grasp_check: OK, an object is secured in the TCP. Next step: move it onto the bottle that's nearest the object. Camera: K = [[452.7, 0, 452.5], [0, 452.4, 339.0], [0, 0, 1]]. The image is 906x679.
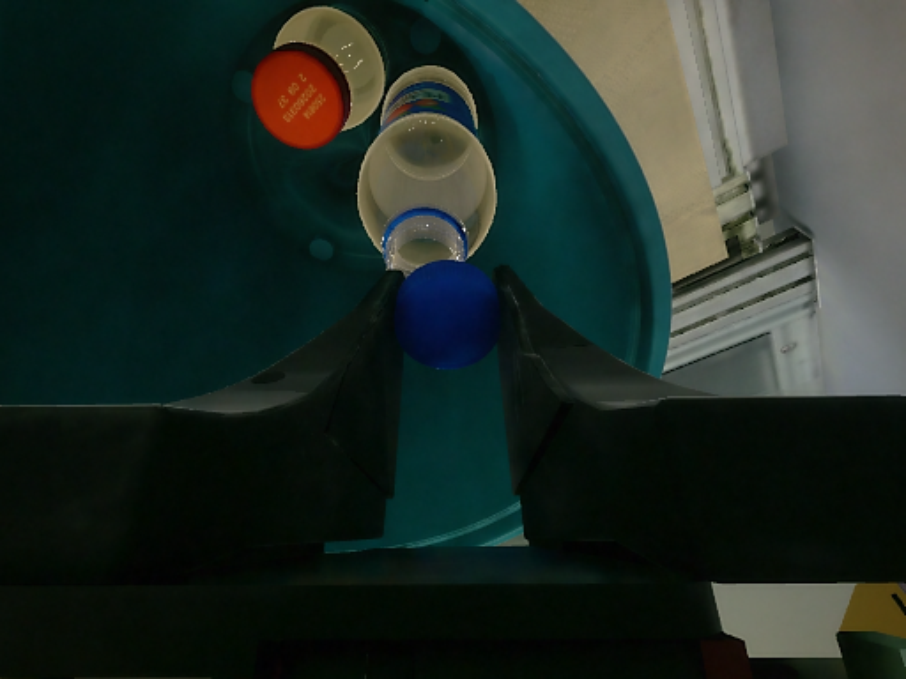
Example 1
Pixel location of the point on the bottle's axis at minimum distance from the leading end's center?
(423, 306)
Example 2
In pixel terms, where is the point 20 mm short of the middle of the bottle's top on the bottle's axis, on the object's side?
(423, 300)
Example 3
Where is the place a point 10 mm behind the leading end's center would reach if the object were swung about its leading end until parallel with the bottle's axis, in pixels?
(448, 326)
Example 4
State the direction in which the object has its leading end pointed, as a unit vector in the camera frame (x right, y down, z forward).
[-0.02, -0.57, 0.82]
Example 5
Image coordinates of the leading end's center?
(447, 306)
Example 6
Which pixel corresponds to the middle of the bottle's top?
(424, 268)
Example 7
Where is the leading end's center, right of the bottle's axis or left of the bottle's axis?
Right
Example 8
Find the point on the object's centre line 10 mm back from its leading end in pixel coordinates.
(447, 324)
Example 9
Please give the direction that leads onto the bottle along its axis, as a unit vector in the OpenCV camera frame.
[-0.03, -0.62, 0.78]
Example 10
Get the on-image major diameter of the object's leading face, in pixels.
102 px
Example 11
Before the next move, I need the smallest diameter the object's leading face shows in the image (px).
88 px
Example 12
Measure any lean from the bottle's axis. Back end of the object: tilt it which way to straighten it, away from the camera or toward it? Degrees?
Away from the camera, 4°
